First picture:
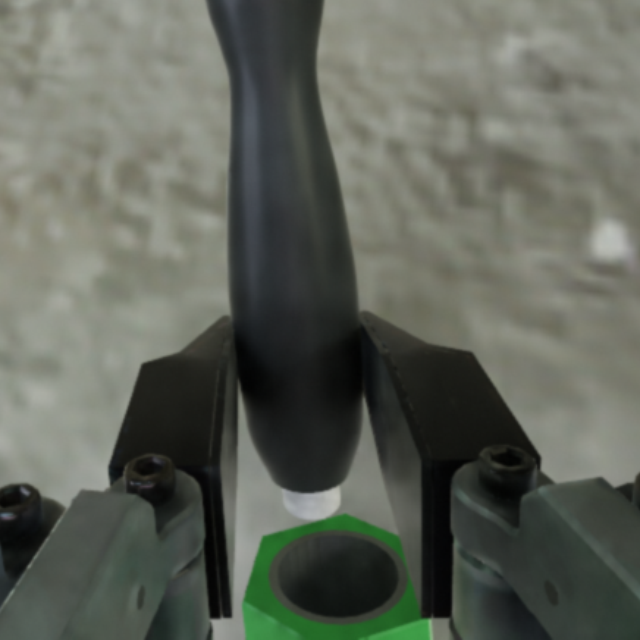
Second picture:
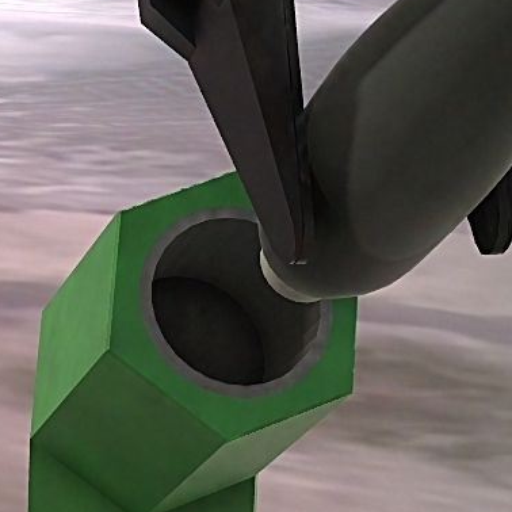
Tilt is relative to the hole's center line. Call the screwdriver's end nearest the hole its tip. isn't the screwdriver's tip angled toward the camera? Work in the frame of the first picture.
no
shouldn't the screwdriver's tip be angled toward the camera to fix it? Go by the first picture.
yes
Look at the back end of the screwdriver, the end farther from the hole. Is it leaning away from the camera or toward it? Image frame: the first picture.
Toward it
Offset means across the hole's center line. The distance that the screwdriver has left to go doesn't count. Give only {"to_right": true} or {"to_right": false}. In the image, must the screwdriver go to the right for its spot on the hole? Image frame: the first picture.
{"to_right": true}
